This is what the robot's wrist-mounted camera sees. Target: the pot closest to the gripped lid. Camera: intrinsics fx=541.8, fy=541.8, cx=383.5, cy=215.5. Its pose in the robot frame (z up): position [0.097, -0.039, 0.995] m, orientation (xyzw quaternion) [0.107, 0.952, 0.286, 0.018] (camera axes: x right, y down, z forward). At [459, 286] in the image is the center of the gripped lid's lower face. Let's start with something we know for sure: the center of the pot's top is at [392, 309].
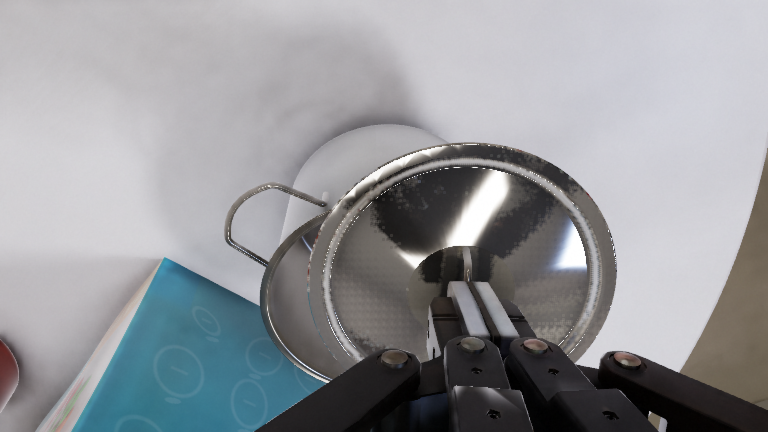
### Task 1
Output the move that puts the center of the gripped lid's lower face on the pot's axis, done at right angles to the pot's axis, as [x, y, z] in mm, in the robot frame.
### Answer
[25.4, 15.1, 0.0]
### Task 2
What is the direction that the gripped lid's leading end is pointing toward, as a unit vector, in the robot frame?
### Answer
[0.00, 0.18, -0.98]
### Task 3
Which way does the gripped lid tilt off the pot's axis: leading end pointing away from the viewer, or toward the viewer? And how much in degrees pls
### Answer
Away, 10°
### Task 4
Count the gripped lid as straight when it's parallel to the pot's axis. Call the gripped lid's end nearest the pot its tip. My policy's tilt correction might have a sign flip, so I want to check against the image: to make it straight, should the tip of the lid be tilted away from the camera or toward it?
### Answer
The tip should be tilted toward the camera.
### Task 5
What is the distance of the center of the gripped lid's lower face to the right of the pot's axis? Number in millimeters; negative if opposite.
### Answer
+24.2
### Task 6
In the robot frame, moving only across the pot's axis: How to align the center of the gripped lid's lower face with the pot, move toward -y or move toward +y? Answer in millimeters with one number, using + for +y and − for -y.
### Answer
+15.1
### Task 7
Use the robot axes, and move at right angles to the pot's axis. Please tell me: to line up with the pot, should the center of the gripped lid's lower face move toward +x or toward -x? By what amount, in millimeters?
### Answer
+x, 25.4 mm
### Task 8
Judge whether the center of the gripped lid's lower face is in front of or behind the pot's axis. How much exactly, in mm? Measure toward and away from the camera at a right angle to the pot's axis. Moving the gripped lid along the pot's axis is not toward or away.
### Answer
In front, 17.0 mm
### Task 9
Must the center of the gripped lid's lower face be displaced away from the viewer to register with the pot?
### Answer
Yes
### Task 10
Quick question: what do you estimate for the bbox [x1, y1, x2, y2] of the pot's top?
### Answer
[259, 197, 524, 395]
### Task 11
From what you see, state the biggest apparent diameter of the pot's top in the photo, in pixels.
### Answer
265 px
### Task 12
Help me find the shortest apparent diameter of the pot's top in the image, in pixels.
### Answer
198 px
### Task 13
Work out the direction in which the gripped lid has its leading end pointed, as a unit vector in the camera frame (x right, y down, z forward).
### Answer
[0.02, -0.39, 0.92]
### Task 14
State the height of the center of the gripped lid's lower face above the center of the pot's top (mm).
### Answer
11.1 mm
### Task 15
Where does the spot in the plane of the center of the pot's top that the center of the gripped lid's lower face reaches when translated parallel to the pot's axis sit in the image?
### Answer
[454, 265]
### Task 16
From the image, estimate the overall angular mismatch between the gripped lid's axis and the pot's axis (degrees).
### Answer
10°
